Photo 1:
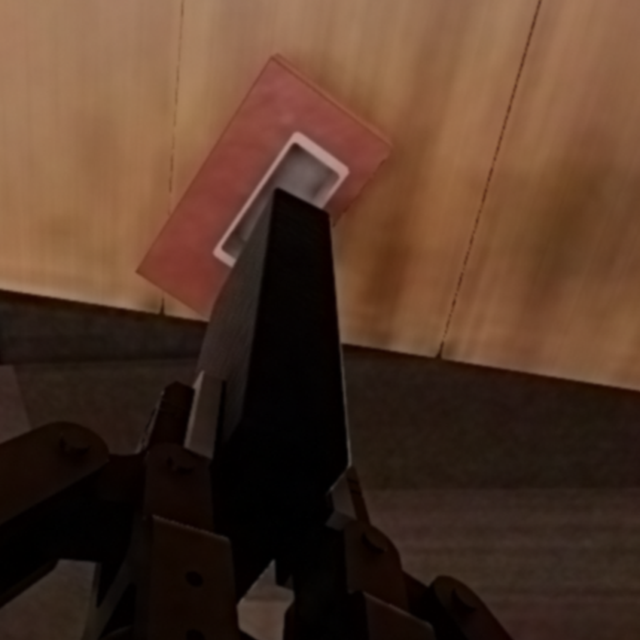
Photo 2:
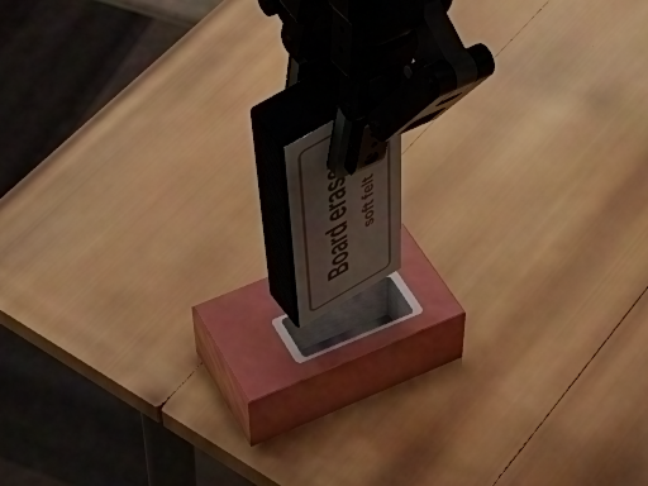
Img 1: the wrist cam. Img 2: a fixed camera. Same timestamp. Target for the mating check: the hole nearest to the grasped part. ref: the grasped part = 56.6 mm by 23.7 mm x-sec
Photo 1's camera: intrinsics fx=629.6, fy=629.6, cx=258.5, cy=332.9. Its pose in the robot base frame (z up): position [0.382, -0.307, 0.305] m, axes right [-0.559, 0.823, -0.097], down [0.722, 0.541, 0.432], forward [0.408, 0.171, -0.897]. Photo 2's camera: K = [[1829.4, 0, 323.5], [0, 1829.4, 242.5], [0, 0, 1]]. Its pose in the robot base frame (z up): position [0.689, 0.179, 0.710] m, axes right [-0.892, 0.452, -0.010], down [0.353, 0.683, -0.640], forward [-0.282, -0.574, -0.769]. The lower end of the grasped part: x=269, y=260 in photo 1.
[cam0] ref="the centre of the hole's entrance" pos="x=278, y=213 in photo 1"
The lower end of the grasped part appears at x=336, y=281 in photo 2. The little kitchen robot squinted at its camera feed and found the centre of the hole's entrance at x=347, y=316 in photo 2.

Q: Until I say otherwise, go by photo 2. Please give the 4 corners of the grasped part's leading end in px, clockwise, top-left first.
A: x=269, y=294, x=372, y=233, x=402, y=268, x=298, y=331

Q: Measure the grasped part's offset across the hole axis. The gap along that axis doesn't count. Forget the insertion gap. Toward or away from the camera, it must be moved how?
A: Away from the camera

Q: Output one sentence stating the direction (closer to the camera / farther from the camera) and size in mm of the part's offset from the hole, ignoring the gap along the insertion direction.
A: The part is 8 mm closer to the camera.

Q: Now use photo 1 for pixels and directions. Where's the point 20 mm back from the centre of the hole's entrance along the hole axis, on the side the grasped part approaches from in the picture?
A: x=275, y=226

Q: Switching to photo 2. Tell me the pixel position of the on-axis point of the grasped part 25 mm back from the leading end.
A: x=334, y=250

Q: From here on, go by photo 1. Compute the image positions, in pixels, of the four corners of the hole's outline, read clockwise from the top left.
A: x=293, y=140, x=341, y=175, x=264, y=279, x=219, y=248

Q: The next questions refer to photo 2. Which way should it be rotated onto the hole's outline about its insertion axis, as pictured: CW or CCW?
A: CW

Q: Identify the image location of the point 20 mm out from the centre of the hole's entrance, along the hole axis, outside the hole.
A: x=347, y=289

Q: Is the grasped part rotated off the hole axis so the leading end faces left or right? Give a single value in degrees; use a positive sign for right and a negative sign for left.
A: 1.3

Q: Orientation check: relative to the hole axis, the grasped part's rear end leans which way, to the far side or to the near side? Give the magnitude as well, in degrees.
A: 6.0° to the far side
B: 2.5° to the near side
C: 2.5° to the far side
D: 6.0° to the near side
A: D

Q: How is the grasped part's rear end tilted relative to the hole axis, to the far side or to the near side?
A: near side

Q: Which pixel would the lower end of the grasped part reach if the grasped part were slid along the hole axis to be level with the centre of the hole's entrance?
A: x=336, y=329

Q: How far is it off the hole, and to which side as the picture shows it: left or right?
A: 5 mm to the left

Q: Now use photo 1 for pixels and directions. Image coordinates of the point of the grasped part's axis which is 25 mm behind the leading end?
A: x=266, y=289

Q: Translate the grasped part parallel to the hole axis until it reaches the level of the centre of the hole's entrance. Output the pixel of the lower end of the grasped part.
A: x=276, y=233

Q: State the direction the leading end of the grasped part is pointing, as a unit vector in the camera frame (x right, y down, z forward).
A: [0.07, -0.52, 0.85]

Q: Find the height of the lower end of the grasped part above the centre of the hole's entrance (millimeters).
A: 36

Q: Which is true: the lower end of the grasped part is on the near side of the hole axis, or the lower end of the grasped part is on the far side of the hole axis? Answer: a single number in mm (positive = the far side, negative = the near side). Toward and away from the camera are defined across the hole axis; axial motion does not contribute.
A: 9

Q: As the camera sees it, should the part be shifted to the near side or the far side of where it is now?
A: the near side
